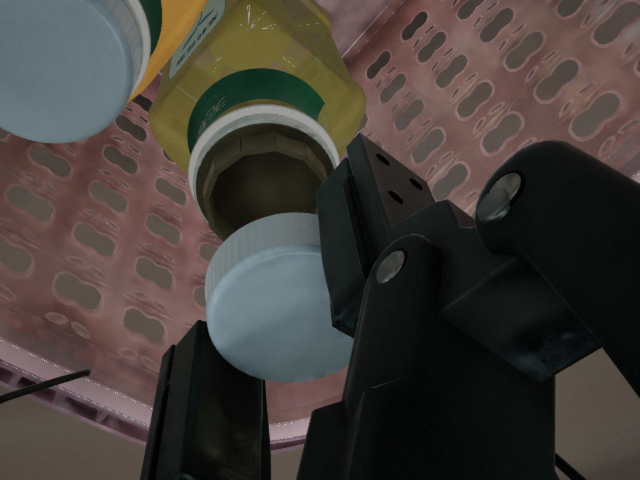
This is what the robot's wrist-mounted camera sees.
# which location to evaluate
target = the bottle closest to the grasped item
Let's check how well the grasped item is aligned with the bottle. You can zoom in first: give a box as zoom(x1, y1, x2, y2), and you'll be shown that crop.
zoom(110, 110, 480, 480)
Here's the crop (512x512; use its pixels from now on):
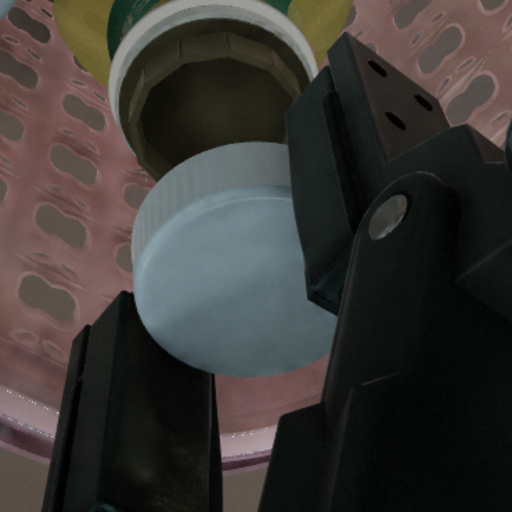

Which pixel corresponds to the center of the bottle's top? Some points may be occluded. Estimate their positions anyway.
[219, 131]

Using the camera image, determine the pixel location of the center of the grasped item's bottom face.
[251, 242]

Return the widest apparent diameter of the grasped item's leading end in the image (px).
236 px

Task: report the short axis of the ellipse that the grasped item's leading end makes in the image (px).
188 px

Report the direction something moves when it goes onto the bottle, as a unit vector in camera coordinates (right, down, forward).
[-0.12, -0.55, 0.83]

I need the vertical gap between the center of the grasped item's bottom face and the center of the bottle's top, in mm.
29 mm

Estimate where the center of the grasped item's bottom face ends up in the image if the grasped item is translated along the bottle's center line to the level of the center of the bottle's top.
[238, 149]

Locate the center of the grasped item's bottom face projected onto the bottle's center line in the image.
[229, 223]

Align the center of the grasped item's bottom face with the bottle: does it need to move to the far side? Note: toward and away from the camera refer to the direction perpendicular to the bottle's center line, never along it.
No

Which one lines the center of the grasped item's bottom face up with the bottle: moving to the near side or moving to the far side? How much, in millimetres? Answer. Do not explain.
Near side, 4 mm

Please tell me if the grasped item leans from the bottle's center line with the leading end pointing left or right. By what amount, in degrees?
Right, 0.4 degrees
